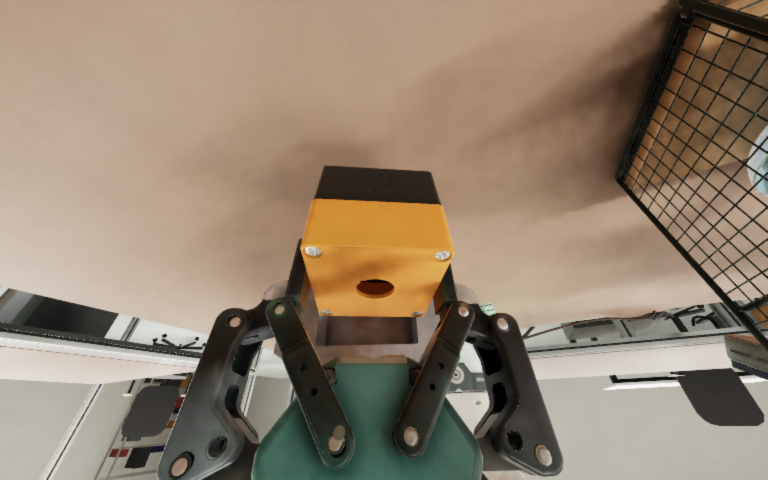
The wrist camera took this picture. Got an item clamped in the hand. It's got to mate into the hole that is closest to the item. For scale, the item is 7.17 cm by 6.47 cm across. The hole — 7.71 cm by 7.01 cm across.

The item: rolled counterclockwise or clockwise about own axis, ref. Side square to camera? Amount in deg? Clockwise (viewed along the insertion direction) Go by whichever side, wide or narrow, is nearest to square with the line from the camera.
counterclockwise, 3.7 deg
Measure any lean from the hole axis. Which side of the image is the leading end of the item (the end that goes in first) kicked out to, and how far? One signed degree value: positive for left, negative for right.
4.8°
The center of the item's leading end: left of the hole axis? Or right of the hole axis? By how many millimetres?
right, 5.5 mm
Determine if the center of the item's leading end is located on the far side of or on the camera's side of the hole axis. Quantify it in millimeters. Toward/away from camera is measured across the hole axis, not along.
far side, 8.1 mm
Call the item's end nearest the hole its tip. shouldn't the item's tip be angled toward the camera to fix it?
no
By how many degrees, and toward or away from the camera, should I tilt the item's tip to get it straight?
4.5 degrees, away from the camera.
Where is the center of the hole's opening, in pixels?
(367, 299)
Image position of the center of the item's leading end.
(372, 276)
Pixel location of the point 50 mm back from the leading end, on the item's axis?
(376, 233)
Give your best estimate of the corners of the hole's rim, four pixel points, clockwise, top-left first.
(325, 263), (410, 262), (418, 343), (314, 345)
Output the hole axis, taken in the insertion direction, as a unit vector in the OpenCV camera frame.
[-0.01, 0.58, 0.81]
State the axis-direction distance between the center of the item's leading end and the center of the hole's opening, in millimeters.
23.7 mm
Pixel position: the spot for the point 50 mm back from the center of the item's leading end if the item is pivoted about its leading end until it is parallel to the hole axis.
(370, 238)
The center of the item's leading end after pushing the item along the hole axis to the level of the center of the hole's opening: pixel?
(373, 289)
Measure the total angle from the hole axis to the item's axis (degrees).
6.6 deg
